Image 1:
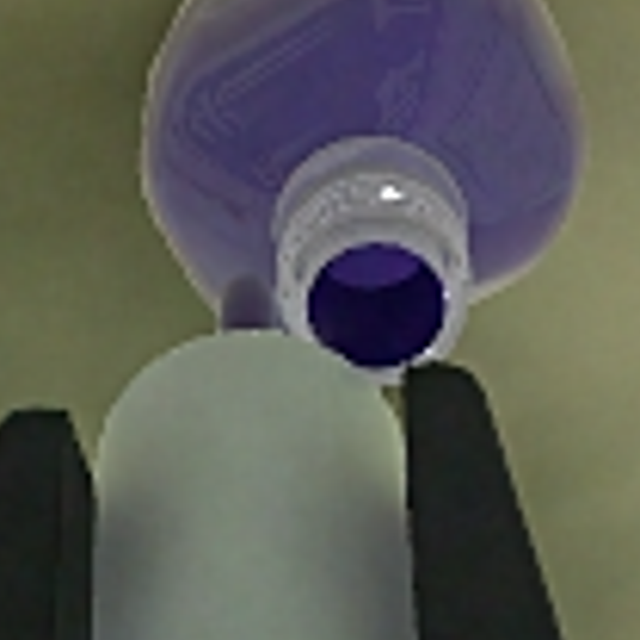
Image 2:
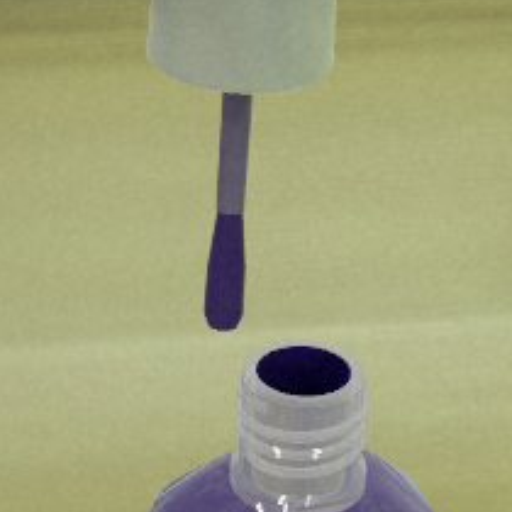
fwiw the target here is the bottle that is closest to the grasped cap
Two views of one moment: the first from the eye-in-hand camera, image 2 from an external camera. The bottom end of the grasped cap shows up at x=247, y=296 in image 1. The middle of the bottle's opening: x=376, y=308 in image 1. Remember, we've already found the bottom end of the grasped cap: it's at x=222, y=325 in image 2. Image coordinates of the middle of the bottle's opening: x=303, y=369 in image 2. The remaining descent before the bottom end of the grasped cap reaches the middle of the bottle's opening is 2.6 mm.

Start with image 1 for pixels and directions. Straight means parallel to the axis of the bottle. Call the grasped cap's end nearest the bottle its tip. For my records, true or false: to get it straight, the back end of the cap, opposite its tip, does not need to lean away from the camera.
False
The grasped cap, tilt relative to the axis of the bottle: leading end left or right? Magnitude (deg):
1.0 degrees left
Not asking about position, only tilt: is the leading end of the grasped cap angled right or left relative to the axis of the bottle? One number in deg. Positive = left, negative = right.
1.0
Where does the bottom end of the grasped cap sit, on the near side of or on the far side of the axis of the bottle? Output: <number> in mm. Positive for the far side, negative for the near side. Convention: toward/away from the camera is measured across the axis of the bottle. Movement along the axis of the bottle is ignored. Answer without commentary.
-2.5
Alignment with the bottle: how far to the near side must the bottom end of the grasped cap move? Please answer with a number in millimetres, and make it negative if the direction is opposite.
-2.5
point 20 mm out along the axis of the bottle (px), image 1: x=388, y=455
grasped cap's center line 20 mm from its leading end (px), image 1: x=250, y=418
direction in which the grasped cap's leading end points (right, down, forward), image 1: [-0.01, -0.41, 0.91]
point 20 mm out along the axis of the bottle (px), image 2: x=313, y=189
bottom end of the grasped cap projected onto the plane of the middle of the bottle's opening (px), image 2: x=221, y=347
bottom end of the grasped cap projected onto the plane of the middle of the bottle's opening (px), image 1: x=248, y=278
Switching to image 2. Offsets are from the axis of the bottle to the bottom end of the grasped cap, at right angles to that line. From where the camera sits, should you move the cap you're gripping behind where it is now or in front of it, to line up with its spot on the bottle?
In front
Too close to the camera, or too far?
Too far.
